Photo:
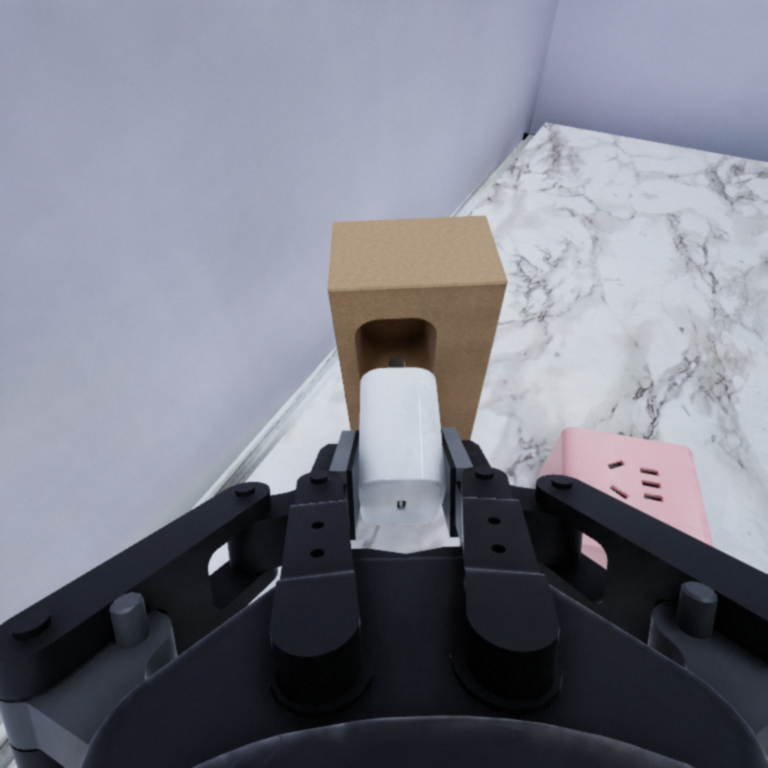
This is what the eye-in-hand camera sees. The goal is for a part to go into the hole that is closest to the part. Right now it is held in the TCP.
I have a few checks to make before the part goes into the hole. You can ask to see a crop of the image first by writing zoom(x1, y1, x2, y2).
zoom(240, 260, 510, 530)
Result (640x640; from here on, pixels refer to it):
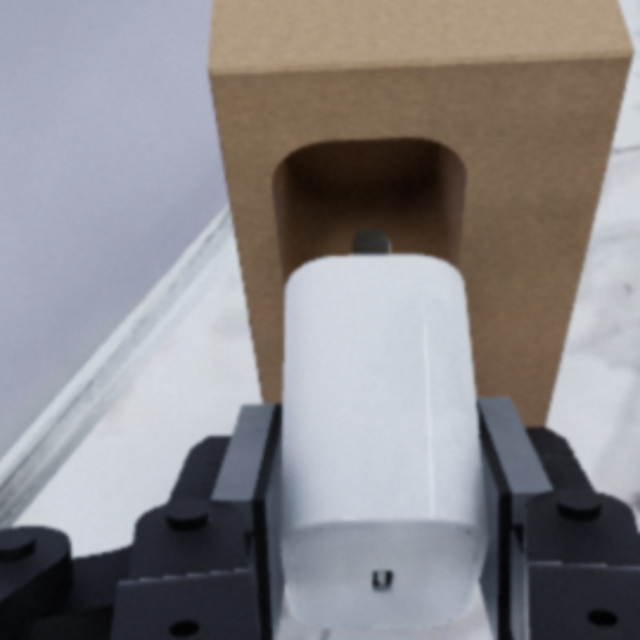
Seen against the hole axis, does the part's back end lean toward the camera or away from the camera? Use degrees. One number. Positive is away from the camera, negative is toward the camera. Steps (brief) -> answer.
If it were straight, the part would be seen about 49° from end-on
It's seen about 52° from end-on
Its back end leans 52 - 49 = 3° away from the camera, so its leading end points toward the camera
Answer: 3
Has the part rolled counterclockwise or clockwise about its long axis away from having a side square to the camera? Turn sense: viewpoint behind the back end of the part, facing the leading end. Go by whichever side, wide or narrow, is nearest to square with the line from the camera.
clockwise
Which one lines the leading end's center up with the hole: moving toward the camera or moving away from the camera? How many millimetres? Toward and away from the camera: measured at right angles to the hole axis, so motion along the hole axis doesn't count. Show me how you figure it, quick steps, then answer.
Leading end at [370, 254], hole at [369, 239]
Gap along the axis ≈ 0.7 mm
Pushed straight in, it lands at [370, 251]
Its miss has a component of 12.0 px away from the camera
Scale that way ≈ 3.87 px/mm
Offset = 12.0 / 3.87 = 3.1 mm
Answer: 3.1 mm toward
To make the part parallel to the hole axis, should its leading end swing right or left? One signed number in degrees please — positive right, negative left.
-1
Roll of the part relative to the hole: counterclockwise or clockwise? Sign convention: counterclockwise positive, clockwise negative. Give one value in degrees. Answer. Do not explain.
-1
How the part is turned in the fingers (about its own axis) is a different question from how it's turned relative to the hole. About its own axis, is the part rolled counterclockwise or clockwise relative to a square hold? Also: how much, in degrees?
1° clockwise
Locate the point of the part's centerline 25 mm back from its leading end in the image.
[375, 380]
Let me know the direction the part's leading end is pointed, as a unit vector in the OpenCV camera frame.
[-0.01, -0.81, 0.58]
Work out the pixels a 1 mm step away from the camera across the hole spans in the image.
3.9
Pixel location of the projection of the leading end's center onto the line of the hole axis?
[370, 242]
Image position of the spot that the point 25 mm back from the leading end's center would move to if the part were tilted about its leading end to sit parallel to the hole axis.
[378, 375]
